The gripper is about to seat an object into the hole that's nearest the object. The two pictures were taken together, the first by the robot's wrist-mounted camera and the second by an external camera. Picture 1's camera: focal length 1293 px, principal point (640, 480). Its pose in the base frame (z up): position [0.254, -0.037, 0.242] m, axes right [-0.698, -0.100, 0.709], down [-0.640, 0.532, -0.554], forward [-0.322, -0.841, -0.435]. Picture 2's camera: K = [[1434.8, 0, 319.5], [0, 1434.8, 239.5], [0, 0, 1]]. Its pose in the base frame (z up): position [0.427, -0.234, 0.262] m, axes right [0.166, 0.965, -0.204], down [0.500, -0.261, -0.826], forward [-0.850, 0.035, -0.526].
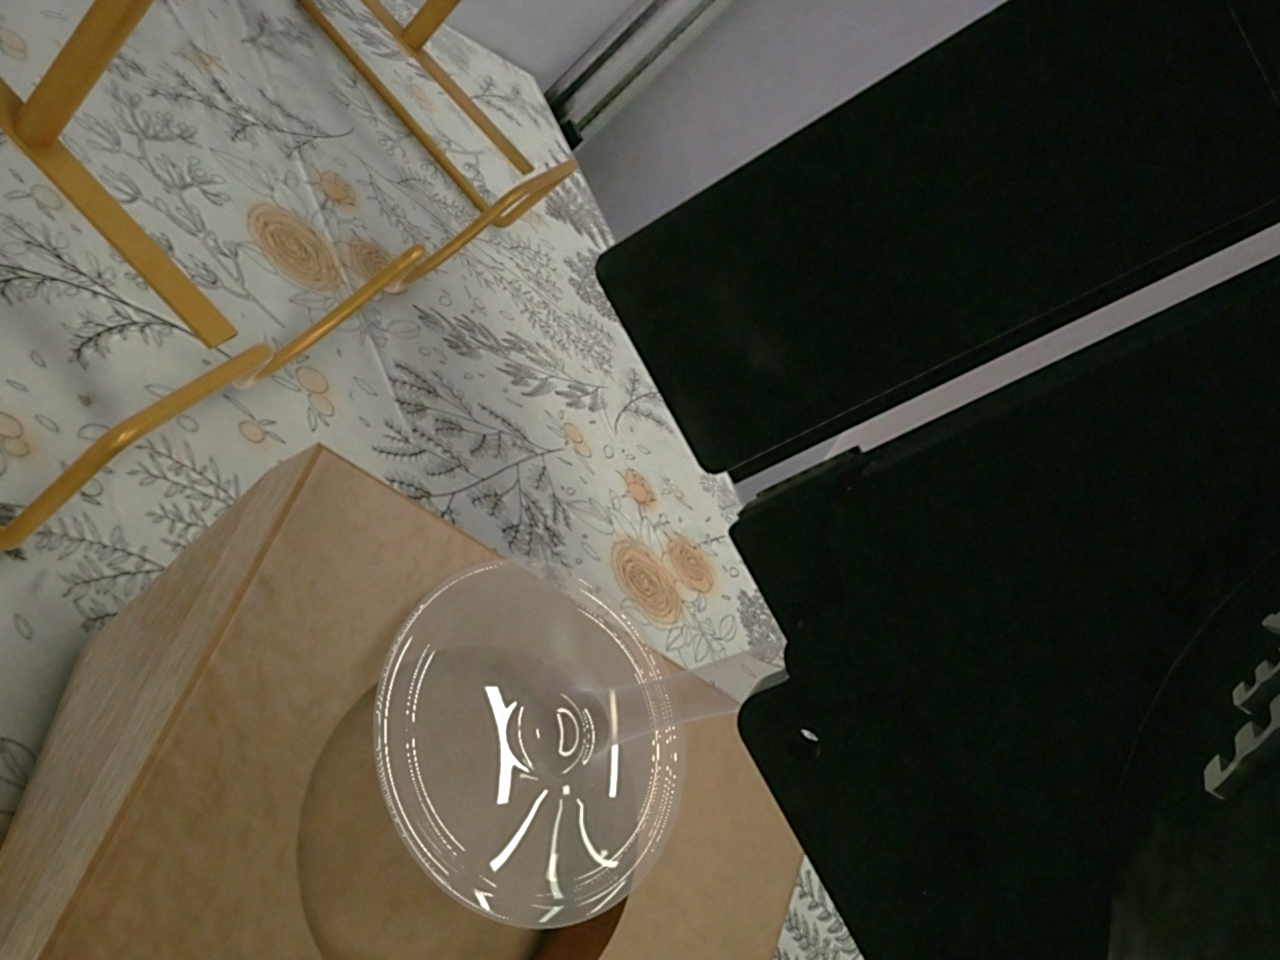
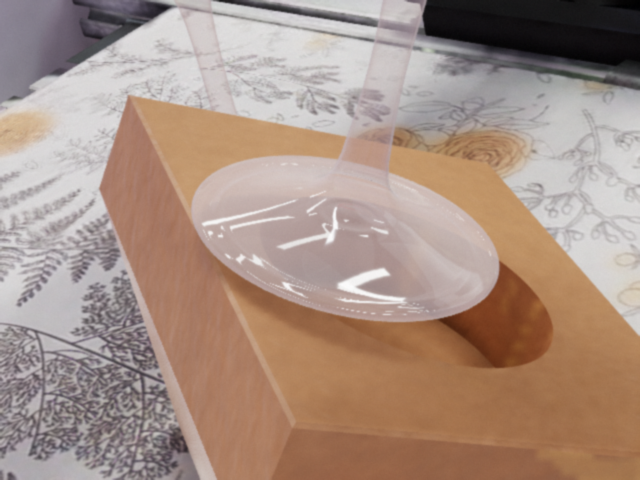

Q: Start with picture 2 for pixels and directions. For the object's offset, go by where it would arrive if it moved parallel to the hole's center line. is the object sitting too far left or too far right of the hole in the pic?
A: too far left
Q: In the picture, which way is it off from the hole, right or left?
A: left
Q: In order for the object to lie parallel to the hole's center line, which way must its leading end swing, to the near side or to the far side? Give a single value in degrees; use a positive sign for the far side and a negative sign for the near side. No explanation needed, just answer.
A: -4
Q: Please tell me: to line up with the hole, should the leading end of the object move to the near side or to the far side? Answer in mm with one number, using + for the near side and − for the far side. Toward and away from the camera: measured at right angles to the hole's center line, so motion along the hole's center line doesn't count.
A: -11.4
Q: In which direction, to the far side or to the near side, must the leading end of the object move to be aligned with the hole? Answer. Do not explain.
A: Far side
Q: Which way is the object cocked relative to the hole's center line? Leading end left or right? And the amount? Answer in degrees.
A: 7° right
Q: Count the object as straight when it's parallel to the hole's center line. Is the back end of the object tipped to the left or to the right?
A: left
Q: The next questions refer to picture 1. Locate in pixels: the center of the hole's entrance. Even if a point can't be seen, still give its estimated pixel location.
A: (481, 836)
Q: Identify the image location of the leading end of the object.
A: (537, 736)
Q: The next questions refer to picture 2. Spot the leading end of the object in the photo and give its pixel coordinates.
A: (345, 236)
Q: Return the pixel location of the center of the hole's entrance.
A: (408, 275)
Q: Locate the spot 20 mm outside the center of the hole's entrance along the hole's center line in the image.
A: (439, 201)
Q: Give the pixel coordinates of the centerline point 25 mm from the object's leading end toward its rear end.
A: (370, 136)
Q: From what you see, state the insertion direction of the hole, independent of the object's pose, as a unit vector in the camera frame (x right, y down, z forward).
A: [-0.33, 0.85, 0.41]
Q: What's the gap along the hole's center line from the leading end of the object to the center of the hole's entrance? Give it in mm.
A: 8.0 mm
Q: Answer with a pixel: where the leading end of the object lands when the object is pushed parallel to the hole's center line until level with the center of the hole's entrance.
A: (333, 267)
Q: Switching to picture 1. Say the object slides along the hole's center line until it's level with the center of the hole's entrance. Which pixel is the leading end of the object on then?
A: (517, 737)
